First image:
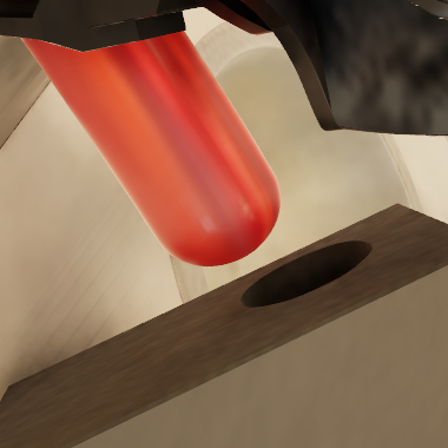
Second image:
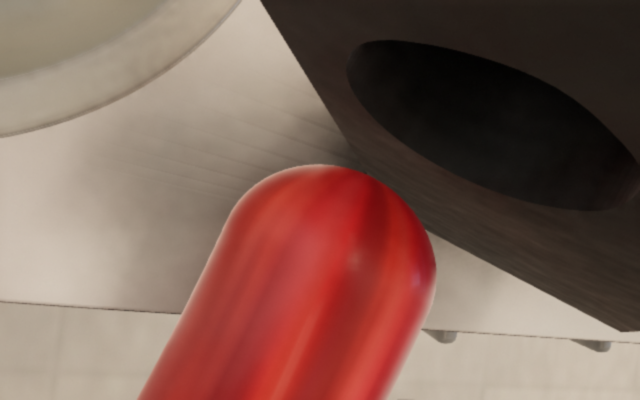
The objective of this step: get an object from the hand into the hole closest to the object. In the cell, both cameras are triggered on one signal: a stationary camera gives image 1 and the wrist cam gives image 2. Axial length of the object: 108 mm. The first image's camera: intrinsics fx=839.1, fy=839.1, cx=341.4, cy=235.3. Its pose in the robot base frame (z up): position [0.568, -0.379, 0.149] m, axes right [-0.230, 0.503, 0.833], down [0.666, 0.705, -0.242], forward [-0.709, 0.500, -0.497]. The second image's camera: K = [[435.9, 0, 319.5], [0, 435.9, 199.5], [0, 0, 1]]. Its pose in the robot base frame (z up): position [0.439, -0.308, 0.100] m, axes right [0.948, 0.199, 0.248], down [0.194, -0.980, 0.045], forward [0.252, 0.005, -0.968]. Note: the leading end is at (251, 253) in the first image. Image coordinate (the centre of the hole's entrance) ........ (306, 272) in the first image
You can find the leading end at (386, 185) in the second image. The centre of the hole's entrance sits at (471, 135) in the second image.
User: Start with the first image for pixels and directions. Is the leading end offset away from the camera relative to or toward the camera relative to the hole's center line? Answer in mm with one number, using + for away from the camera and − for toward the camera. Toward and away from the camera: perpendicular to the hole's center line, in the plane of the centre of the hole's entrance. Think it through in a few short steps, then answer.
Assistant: The first image: leading end at (251, 253), hole at (306, 272)
The second image: leading end at (386, 185), hole at (471, 135)
Let g be the gap along the axis, d the offset away from the first image's camera, and s the offset to the right in the first image
s ≈ -8.0 mm
In the first image it looks 7.8 mm out along the axis: 0.97 g + 0.24 d + 0.01 s = 7.8
In the second image it looks -5.6 mm across the axis (right is positive): -0.99 d - 0.16 s = -5.6
Solving: g = 6.4 mm, d = 6.9 mm
Answer: 6.9
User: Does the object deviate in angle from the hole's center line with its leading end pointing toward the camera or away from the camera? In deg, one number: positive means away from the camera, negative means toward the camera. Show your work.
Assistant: If it were straight, the object would be seen about 79° from end-on
It's seen about 87° from end-on
Its tail end leans 87 - 79 = 8° away from the camera, so its leading end points toward the camera
Answer: -8
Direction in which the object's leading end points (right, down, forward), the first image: [0.57, 0.82, 0.10]
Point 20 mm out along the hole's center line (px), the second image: (364, 319)
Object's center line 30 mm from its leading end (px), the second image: (247, 382)
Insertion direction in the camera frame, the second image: [0.52, -0.85, 0.09]
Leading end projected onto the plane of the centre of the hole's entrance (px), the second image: (413, 139)
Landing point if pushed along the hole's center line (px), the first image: (264, 282)
